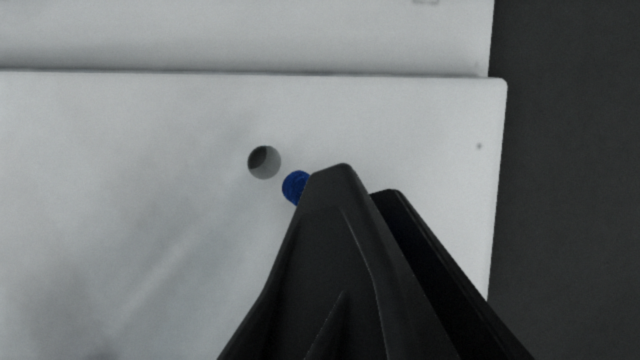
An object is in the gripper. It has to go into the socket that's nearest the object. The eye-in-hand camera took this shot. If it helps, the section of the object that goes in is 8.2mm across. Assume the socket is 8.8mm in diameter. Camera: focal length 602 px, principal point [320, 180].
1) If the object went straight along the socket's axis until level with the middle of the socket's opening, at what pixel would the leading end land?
[278, 173]
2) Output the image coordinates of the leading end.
[296, 185]
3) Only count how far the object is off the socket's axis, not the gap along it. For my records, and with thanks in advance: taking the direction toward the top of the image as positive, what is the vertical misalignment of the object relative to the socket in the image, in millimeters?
-3 mm
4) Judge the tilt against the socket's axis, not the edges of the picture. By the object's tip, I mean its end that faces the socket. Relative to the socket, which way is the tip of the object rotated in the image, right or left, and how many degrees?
Left, 7 degrees
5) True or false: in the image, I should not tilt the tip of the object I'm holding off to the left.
True
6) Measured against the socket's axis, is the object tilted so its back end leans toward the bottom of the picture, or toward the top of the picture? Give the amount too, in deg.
down, 5°
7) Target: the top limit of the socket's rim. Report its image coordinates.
[264, 145]
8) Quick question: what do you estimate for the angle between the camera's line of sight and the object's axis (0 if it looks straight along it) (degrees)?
31°
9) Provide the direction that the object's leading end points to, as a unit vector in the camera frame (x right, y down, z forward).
[-0.46, -0.28, 0.85]
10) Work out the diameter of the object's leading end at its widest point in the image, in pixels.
33 px
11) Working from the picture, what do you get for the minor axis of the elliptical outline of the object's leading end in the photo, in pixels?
28 px
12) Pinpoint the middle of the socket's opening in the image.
[264, 162]
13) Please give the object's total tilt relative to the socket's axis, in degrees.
8°
